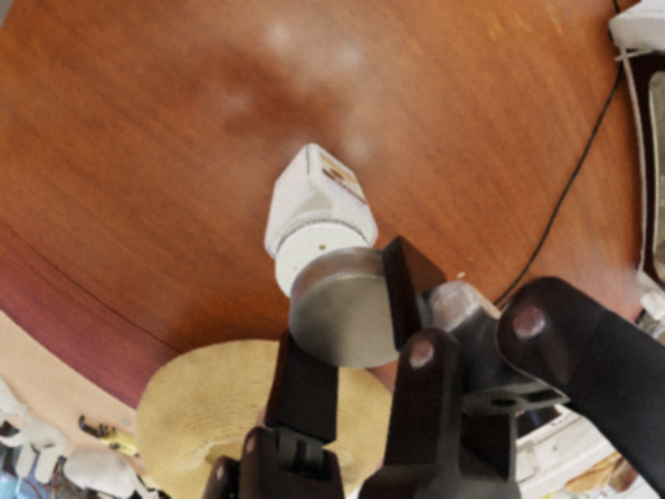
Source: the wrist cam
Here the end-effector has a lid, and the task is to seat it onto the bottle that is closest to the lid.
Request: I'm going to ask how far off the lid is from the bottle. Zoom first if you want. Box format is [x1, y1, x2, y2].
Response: [200, 130, 450, 380]
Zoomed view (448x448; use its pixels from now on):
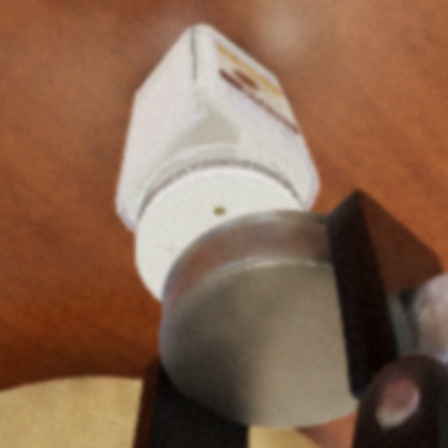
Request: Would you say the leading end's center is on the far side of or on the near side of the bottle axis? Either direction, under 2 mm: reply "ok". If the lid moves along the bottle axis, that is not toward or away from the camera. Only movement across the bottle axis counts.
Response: near side
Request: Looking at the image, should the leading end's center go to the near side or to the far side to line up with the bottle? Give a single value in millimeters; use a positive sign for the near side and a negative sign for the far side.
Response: -4.0
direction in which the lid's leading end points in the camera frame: [0.03, -0.55, 0.84]
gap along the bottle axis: 24.6 mm
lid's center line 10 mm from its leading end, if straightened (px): [291, 348]
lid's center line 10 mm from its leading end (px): [284, 349]
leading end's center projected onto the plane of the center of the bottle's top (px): [266, 234]
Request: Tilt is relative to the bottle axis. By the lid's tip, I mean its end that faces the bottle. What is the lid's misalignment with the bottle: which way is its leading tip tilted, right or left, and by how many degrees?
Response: Right, 7 degrees
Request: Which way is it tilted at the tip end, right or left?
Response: right
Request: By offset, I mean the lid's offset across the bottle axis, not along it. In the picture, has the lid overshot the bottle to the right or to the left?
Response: It has overshot to the right.
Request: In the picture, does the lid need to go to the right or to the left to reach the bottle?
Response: It needs to go to the left.
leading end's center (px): [283, 310]
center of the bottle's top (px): [224, 256]
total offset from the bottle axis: 10.6 mm
